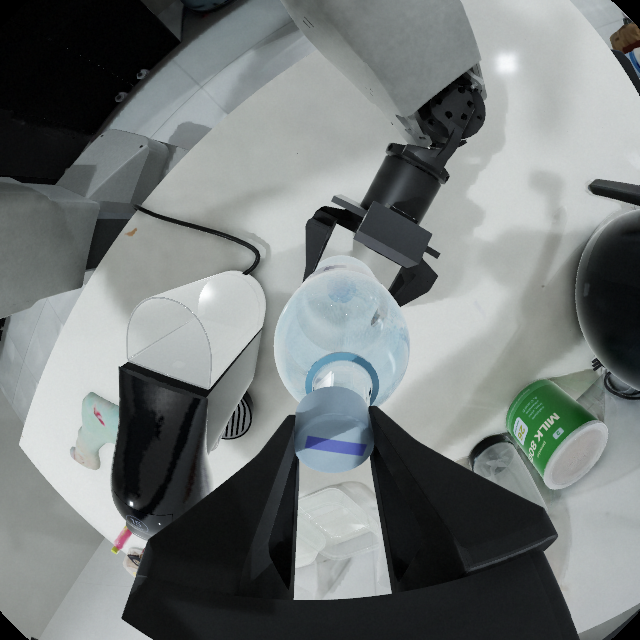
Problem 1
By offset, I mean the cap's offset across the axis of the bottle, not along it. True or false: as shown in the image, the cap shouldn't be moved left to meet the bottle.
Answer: True
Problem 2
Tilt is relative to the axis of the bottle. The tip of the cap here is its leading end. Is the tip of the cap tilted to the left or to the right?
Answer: The tip is tilted to the left.
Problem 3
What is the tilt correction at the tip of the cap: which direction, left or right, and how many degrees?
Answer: Right, 4.3°
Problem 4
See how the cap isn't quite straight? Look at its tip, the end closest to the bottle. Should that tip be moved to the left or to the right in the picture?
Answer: Right
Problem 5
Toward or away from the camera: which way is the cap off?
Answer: Away from the camera
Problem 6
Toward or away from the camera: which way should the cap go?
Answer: Toward the camera
